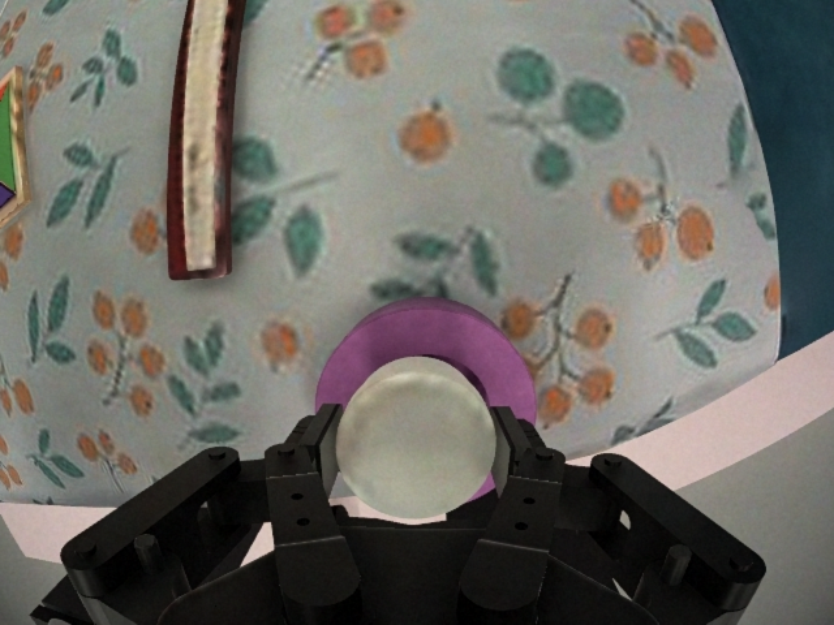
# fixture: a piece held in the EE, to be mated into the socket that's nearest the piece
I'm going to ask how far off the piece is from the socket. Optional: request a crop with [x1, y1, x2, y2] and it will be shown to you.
[280, 260, 590, 570]
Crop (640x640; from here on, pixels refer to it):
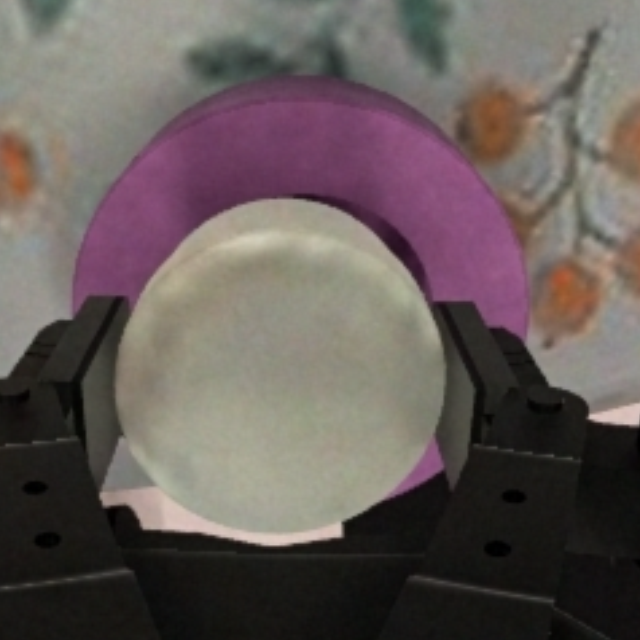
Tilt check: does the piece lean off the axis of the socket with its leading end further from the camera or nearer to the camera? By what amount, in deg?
Further, 1.3°
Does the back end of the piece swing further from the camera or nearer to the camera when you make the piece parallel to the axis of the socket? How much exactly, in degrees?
Further, 1.3°
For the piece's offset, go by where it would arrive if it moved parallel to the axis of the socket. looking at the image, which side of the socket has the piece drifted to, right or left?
left
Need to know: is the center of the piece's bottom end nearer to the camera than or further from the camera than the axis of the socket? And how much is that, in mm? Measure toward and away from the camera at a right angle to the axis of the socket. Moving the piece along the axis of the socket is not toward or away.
Nearer, 8.5 mm
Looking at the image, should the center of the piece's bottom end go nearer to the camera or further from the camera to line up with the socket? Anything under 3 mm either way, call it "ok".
Further
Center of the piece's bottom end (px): (279, 327)
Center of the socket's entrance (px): (300, 327)
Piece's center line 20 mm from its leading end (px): (277, 372)
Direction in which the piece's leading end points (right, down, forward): [0.02, -0.15, 0.99]
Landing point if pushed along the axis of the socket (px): (282, 291)
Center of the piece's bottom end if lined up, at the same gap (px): (299, 367)
